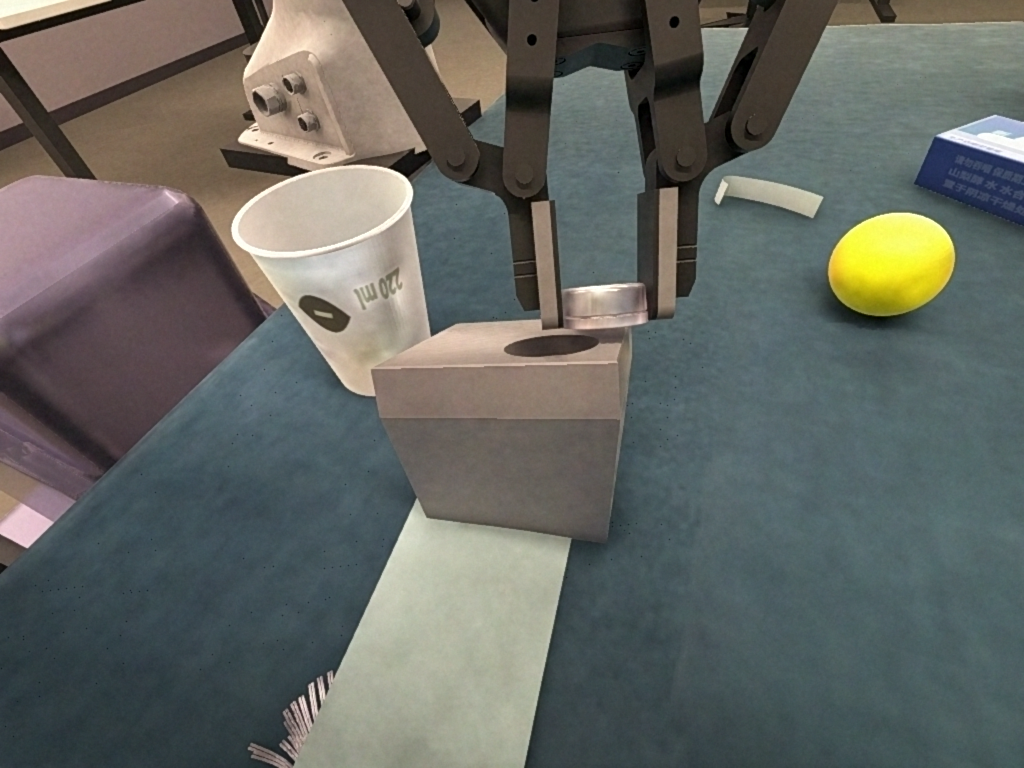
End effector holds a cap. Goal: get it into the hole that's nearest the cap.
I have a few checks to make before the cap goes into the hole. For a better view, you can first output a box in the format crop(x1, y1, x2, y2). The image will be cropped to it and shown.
crop(470, 180, 830, 540)
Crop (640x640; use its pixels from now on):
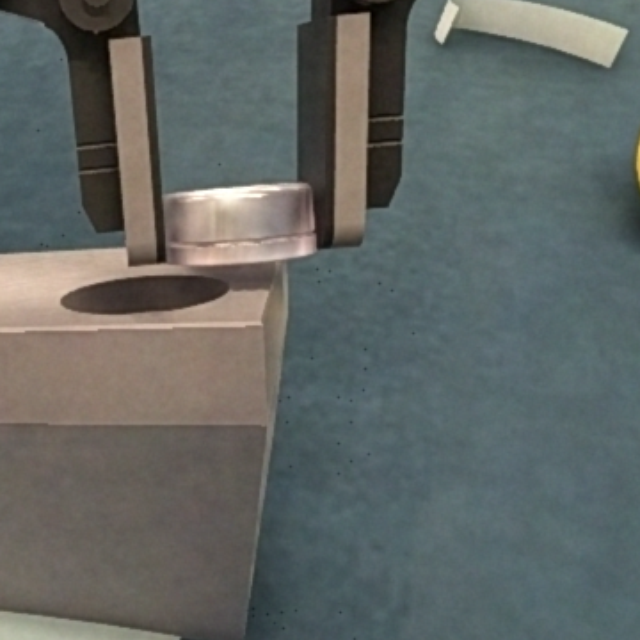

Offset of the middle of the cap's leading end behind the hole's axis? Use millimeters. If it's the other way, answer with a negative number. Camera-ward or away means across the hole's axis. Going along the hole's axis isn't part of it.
5.7

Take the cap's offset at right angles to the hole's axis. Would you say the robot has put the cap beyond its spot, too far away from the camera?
Yes

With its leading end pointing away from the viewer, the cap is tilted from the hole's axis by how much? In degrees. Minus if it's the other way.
-6

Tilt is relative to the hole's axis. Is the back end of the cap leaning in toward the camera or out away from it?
away

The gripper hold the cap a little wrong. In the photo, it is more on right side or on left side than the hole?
Right side

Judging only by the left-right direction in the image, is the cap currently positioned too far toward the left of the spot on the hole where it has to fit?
No

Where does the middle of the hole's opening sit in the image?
(143, 293)

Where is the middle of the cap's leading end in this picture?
(236, 256)

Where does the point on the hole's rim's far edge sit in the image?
(146, 275)

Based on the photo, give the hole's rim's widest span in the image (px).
170

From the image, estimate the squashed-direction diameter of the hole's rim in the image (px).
38

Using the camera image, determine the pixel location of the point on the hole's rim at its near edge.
(140, 314)

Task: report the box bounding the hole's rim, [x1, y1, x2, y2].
[59, 274, 229, 314]

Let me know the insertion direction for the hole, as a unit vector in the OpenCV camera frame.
[0.10, 0.95, 0.29]

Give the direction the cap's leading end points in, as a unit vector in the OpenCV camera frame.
[0.09, 0.98, 0.19]

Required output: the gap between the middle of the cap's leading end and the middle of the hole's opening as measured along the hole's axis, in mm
4.2

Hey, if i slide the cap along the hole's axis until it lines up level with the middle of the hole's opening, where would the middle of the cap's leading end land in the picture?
(237, 279)

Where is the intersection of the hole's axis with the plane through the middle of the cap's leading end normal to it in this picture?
(142, 270)

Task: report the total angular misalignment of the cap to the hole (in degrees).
6
